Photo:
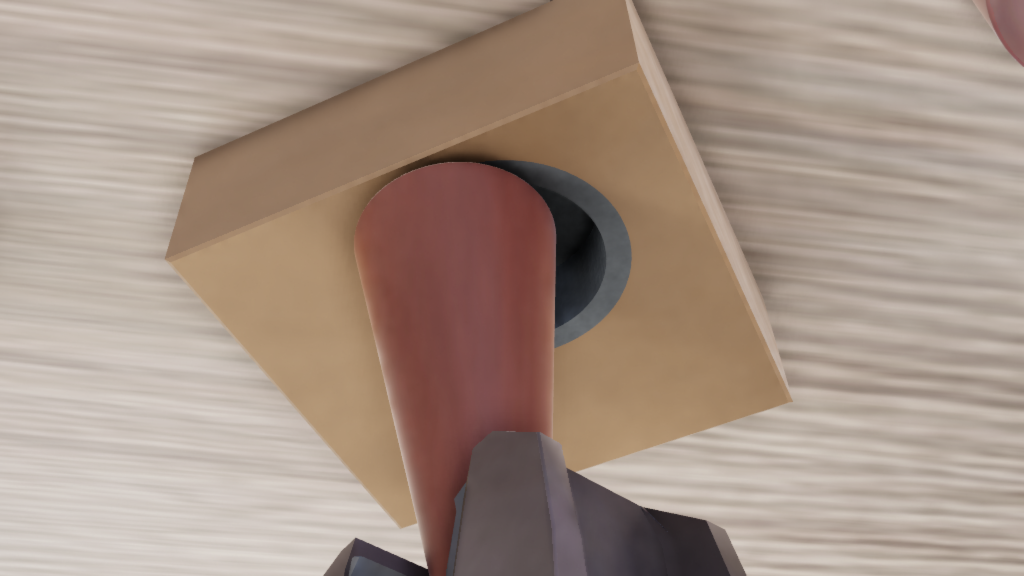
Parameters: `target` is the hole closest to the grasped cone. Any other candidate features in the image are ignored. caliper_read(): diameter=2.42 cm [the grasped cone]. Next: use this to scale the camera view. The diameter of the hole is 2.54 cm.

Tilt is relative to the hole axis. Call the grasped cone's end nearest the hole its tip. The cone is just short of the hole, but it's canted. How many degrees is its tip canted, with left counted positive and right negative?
+4°

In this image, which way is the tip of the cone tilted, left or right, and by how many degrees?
Left, 4 degrees

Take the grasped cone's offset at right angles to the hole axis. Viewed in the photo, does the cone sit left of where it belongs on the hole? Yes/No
Yes

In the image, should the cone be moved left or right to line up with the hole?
Right

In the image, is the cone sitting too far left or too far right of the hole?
Left

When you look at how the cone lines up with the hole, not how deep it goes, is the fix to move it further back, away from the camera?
Yes

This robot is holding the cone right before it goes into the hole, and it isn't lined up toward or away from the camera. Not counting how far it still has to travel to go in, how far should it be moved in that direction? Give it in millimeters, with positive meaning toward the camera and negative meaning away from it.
-5.0 mm

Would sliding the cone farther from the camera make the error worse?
No
